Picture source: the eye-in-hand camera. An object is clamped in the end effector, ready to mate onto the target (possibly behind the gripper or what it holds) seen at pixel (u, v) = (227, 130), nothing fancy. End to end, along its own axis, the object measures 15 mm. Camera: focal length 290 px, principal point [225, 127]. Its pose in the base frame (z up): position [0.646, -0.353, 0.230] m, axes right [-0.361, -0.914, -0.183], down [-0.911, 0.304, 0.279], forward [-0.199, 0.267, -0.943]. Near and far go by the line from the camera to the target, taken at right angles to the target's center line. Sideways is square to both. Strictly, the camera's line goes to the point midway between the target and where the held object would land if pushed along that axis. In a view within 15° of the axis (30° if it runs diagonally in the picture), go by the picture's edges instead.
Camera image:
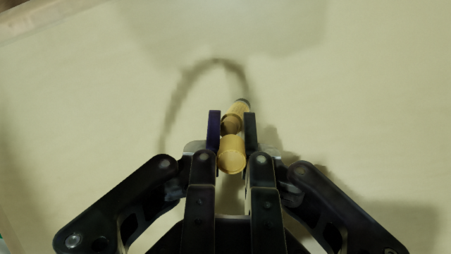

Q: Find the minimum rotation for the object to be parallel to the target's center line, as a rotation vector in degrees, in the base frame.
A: [-4, 16, 0]
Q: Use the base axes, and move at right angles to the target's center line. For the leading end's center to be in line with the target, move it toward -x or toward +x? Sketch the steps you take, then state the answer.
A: Move to the right ≈ -6.1 mm, along [-0.75, -0.67, 0.00]
Move away from the viewer ≈ -1.1 mm, along [-0.67, 0.75, 0.00]
x: -6.1 × -0.75 + -1.1 × -0.67 = 5.3 mm
=> +x
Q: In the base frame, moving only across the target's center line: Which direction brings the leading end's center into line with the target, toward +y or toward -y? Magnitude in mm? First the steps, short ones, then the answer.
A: Move to the right ≈ -6.1 mm, along [-0.75, -0.67, 0.00]
Move away from the viewer ≈ -1.1 mm, along [-0.67, 0.75, 0.00]
y: -6.1 × -0.67 + -1.1 × 0.75 = 3.3 mm
=> 3.3 mm +y
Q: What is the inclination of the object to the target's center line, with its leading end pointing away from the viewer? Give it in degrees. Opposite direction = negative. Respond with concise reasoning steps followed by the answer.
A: Leading end at [231, 145]
10 mm back along its center line: [231, 156]
If it were straight, that would be at [228, 152]
The difference has a component of 2.4 px away from the viewer
At about 1.77 px/mm, that's 2.4 / 1.77 = 1.4 mm
Its tail end leans asin(1.4 / 10) = 8° that way, so its leading end points toward the viewer
=> -8
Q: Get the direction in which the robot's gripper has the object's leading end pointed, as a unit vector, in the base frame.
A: [0.28, 0.06, -0.96]
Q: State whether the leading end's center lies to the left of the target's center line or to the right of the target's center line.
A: right
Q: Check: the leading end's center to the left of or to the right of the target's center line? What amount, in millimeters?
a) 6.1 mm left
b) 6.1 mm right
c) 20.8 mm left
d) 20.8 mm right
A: b
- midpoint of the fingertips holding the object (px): [231, 123]
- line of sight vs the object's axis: 34°
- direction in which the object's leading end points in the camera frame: [0.02, -0.50, 0.87]
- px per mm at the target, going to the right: 1.7
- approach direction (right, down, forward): [0.18, -0.28, 0.94]
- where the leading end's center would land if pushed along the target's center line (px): [235, 136]
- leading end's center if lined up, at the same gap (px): [222, 138]
